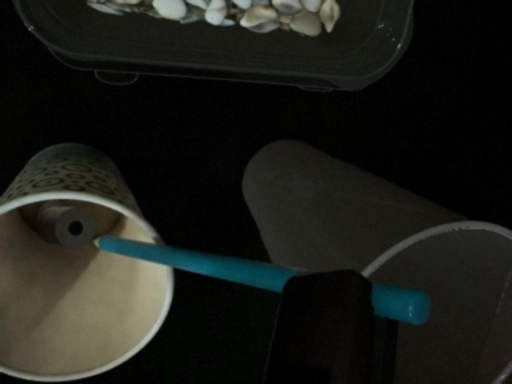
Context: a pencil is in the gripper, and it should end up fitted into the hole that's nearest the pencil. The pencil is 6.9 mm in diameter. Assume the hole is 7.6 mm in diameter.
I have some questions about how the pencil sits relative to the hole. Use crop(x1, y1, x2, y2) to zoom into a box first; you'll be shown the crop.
crop(30, 190, 130, 290)
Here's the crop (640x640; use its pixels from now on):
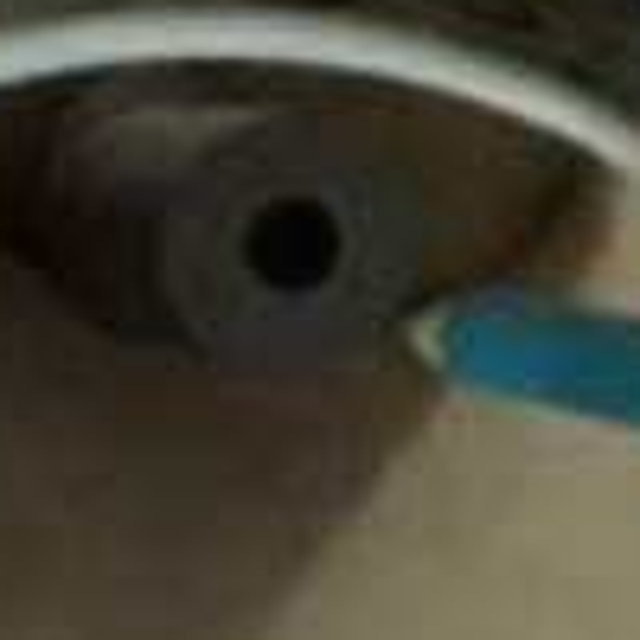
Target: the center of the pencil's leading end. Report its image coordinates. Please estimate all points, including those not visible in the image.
(408, 324)
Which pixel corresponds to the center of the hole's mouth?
(293, 244)
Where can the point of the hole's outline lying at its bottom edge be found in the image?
(284, 291)
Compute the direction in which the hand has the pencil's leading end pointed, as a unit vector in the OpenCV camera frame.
[-0.62, 0.00, 0.79]
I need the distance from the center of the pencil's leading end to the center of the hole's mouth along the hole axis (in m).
0.0328
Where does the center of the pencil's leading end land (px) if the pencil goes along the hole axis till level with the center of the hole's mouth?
(251, 299)
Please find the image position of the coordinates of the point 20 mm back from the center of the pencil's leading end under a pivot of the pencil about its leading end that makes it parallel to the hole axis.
(521, 342)
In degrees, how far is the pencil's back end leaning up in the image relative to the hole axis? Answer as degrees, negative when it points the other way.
-1
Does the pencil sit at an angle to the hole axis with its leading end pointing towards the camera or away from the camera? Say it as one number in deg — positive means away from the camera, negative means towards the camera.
+1
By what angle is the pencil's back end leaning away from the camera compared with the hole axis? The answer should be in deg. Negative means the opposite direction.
-1
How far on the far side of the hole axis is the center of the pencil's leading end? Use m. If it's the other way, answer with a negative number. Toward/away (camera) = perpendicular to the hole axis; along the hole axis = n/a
-0.0025
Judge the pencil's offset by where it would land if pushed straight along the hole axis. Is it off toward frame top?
No
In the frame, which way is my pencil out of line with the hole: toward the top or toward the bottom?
bottom
